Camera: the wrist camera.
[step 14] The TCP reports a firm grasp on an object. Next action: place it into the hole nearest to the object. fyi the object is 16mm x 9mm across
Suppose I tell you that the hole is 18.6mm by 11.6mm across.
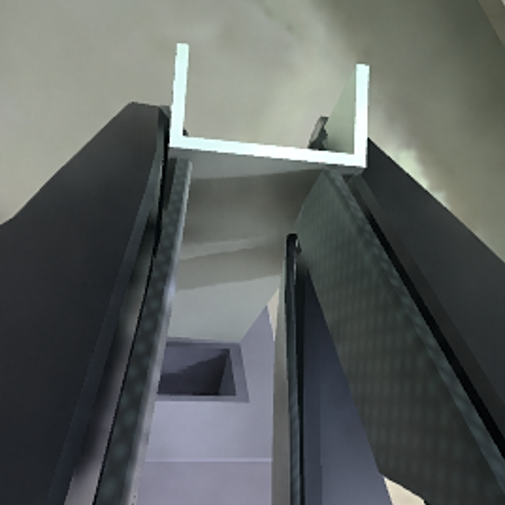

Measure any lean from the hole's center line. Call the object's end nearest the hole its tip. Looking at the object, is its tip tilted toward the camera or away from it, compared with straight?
away
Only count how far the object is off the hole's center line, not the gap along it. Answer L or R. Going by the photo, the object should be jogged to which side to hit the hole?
L
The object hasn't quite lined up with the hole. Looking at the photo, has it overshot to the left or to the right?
It has overshot to the right.
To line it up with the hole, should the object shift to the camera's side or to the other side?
the camera's side
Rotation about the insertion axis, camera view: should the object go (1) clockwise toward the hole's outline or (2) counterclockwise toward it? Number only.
2
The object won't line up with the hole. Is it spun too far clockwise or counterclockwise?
It's spun 5° too far clockwise.
